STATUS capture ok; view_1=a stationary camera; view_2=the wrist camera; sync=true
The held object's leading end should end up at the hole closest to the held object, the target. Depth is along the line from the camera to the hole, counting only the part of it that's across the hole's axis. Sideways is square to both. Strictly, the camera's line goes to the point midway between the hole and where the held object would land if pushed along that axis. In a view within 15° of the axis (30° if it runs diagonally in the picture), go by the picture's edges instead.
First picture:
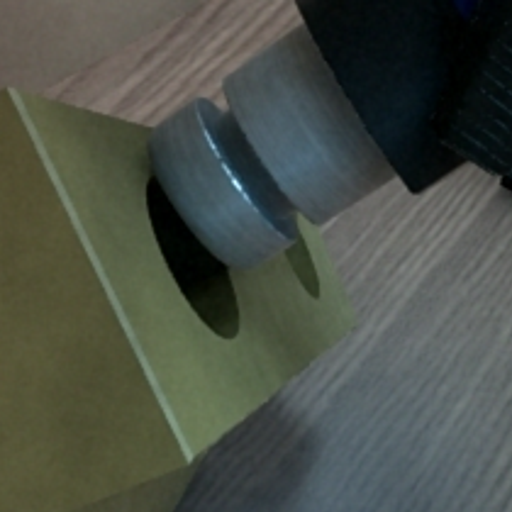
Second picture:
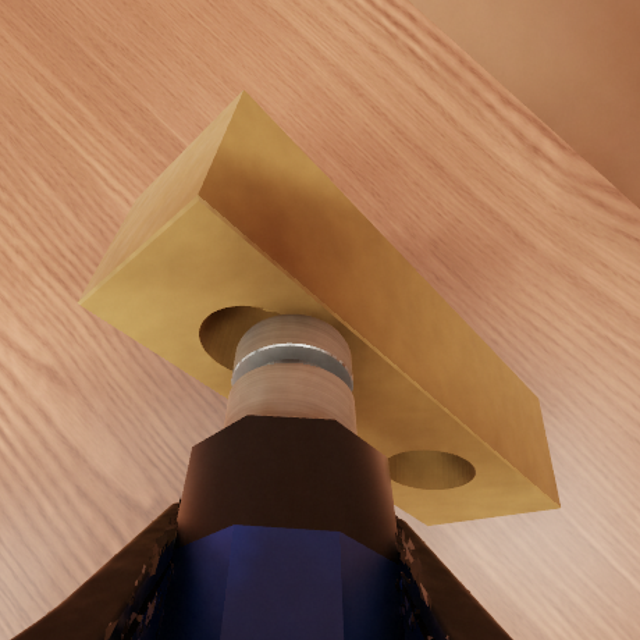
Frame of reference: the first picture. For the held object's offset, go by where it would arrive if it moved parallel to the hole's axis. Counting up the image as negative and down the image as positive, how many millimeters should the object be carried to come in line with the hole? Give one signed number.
+7 mm
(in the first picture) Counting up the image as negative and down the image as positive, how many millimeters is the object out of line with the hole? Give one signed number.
-7 mm
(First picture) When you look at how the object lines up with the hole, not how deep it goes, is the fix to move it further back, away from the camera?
No
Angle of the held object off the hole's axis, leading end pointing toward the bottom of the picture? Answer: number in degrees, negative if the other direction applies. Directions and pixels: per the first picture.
9
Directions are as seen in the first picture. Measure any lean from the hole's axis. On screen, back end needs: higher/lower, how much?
Lower, 9°
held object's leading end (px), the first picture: [198, 204]
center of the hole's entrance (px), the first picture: [196, 258]
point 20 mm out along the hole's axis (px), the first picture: [311, 209]
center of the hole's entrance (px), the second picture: [255, 345]
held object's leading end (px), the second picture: [293, 353]
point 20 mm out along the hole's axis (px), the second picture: [237, 419]
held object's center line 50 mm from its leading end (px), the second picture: [283, 584]
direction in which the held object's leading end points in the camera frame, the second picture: [0.06, -0.68, 0.73]
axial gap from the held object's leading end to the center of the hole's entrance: 2 mm
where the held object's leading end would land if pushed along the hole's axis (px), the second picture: [294, 345]
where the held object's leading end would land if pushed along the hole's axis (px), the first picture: [185, 210]
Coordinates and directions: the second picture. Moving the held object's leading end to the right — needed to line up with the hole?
no
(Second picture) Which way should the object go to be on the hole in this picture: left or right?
left
